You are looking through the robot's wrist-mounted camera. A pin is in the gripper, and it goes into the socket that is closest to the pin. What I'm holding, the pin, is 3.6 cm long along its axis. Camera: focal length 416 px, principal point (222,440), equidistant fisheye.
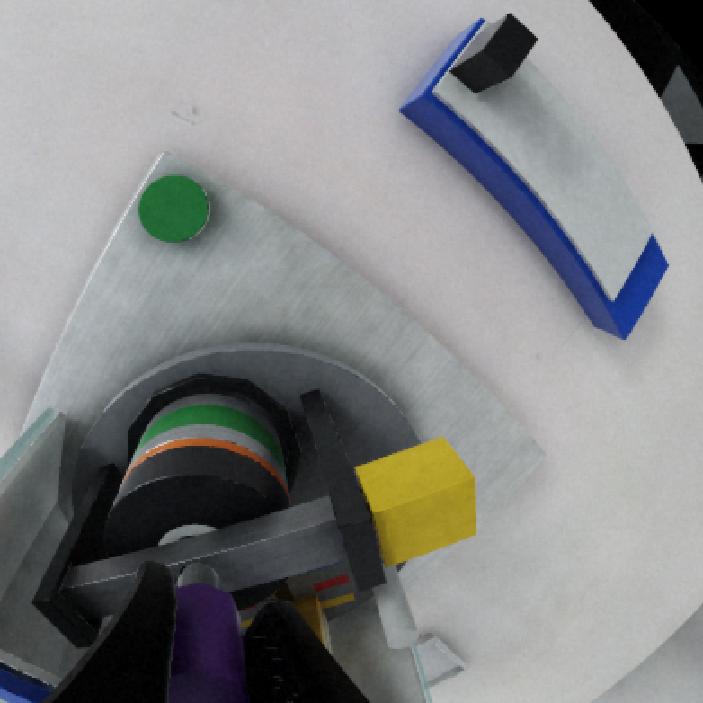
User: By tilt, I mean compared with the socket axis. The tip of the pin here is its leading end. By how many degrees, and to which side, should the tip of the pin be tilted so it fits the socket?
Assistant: 4° to the right
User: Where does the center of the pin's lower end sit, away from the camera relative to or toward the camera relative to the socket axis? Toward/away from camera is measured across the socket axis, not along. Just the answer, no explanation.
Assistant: toward
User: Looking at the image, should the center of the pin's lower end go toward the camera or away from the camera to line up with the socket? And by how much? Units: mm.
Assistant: away, 7.2 mm
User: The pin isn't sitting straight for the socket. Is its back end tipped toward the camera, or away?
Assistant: Toward
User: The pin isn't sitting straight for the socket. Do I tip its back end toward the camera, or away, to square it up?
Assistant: Away
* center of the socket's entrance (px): (196,580)
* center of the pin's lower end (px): (197,572)
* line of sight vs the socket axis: 48°
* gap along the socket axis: 3.8 mm
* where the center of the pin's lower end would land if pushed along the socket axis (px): (199,560)
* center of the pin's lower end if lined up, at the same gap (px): (195,592)
